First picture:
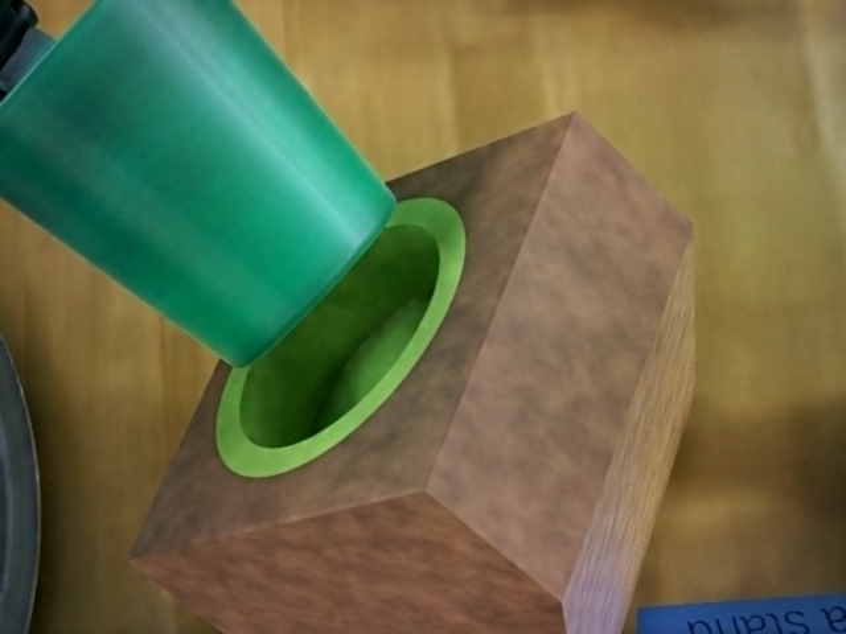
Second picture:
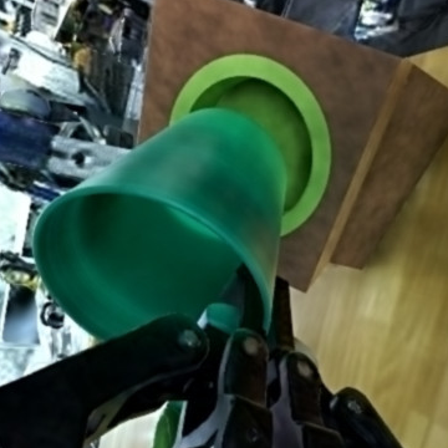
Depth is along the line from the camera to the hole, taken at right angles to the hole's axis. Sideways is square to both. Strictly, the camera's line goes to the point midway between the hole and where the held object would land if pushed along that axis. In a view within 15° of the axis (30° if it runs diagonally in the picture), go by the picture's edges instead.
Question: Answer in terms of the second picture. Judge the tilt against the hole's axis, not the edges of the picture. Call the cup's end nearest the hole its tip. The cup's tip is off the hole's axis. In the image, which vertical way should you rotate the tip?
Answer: Down

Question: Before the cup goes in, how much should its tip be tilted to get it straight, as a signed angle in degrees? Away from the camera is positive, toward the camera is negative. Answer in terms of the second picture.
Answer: -3°

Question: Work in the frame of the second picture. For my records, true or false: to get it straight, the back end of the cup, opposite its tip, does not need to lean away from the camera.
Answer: False

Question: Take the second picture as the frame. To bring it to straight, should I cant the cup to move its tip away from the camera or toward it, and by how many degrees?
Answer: Tip toward the camera, 3°

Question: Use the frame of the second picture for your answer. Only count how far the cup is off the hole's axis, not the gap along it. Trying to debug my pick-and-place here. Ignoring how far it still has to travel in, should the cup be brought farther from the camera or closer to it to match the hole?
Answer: Closer

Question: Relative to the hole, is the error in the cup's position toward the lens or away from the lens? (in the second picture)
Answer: Away from the lens

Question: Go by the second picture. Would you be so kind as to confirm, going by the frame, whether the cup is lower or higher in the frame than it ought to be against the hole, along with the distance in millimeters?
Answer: Lower, 3.4 mm

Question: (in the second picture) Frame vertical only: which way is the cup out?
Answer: Toward the bottom

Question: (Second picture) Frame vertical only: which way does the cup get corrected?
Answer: Toward the top
